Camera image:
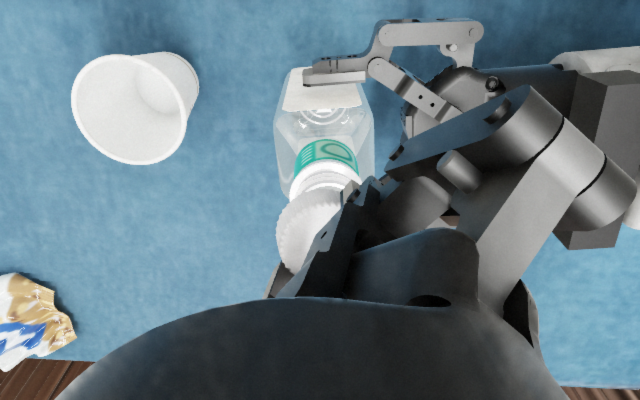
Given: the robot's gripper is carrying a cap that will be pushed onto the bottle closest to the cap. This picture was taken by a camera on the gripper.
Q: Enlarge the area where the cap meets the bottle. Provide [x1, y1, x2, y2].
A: [210, 130, 380, 300]
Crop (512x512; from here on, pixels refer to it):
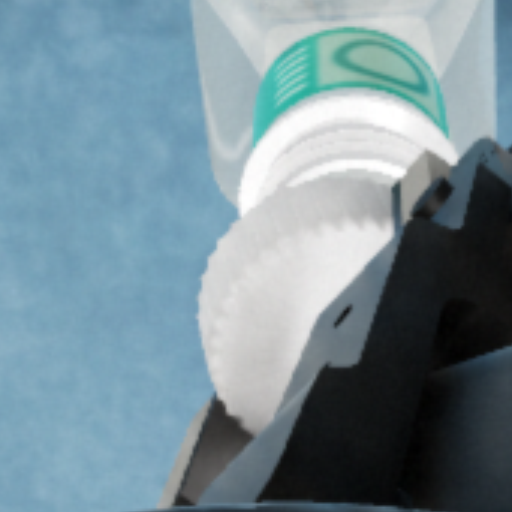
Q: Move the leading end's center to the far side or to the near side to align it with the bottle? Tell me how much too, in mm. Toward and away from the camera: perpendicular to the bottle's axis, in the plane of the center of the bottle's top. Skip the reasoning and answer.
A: 4.9 mm to the far side
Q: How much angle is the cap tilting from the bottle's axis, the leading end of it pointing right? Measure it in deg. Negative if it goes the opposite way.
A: -11
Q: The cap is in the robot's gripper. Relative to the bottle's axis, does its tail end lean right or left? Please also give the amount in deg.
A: 11 deg right
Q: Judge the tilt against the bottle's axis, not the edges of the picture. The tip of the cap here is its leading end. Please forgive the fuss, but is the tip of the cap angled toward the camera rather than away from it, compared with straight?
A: No
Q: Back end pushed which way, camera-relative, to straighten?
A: Away from the camera.
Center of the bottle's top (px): [355, 247]
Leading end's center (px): [330, 297]
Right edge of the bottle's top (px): [454, 245]
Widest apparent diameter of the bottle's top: 196 px
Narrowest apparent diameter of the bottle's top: 170 px
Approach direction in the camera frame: [0.00, -0.47, 0.88]
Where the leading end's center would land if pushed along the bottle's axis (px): [330, 220]
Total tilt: 11 deg
